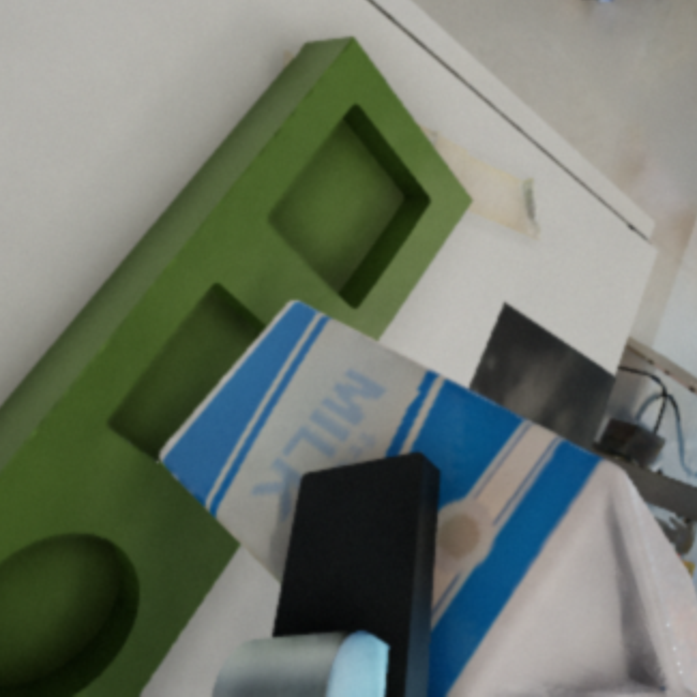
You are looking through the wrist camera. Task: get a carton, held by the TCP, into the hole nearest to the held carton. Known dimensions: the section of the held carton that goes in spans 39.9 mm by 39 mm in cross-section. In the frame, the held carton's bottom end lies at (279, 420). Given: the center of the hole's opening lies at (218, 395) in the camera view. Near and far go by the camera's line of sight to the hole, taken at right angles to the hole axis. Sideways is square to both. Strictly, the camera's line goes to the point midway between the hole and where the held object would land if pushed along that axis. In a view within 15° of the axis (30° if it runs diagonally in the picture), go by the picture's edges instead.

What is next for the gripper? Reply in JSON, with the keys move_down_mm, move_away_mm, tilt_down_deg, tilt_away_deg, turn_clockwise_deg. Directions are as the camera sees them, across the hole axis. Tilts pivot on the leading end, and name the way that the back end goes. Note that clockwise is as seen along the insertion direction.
{"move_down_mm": 1.0, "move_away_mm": 6.9, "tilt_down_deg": -6, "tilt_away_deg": -3, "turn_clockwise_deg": -2}

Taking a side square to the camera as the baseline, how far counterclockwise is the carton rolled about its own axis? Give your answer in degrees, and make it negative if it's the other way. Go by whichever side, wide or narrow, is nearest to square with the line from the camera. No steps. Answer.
-4

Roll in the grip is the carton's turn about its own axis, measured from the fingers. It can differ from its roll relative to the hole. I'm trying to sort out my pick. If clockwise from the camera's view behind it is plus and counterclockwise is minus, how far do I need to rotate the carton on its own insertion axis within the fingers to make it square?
-2°

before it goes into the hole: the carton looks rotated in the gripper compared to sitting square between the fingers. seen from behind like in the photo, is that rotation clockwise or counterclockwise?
clockwise
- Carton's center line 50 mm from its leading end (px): (443, 542)
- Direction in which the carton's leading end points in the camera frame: [-0.64, -0.25, 0.72]
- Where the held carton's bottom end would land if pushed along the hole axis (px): (199, 380)
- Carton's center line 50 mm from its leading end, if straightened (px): (448, 507)
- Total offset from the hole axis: 7.0 mm
